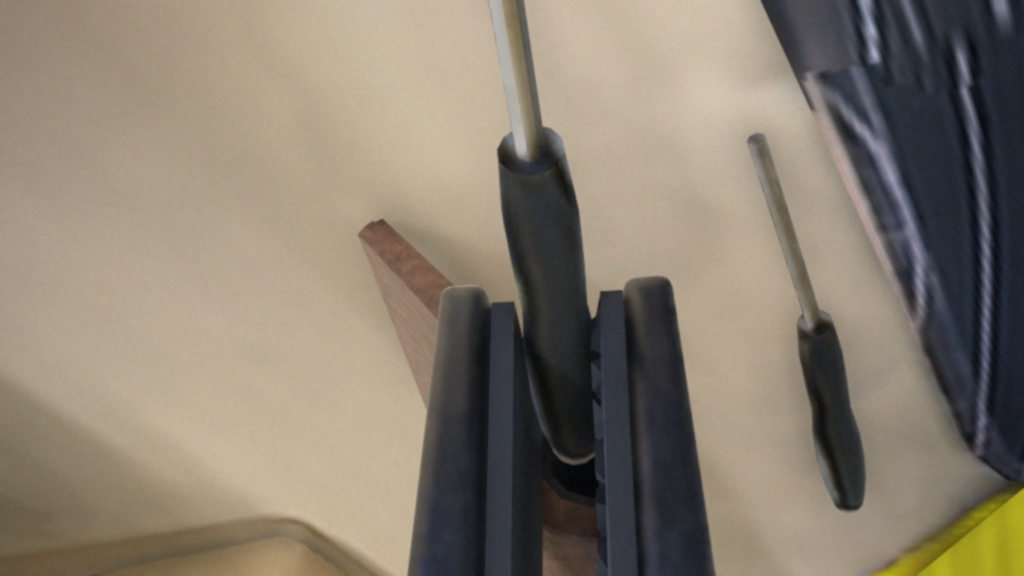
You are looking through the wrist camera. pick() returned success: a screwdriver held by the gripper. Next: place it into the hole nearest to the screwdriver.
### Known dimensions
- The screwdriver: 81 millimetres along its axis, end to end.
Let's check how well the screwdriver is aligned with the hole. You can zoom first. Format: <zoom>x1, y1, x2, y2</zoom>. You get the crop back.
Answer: <zoom>420, 226, 770, 576</zoom>
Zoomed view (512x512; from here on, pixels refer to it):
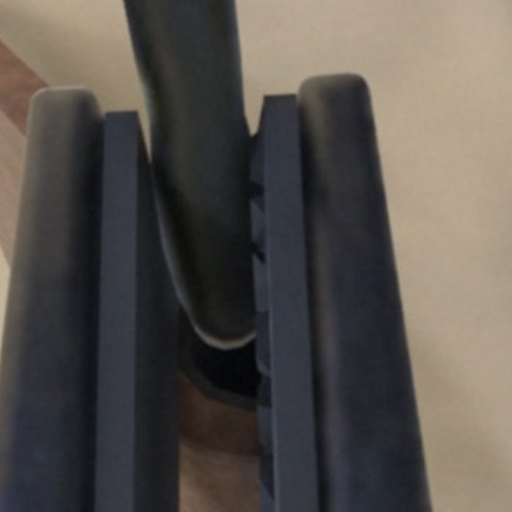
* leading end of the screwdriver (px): (227,318)
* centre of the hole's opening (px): (259,330)
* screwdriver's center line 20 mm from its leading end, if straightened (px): (193,150)
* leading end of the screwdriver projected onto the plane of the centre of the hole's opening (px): (232,338)
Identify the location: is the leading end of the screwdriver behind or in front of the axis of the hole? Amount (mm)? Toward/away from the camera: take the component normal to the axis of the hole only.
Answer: 0.2 mm in front
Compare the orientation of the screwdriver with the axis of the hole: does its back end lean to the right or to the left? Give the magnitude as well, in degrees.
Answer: 1 deg right
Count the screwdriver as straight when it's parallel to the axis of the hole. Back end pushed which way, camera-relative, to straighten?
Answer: Away from the camera.
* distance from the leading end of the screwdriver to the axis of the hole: 2.1 mm
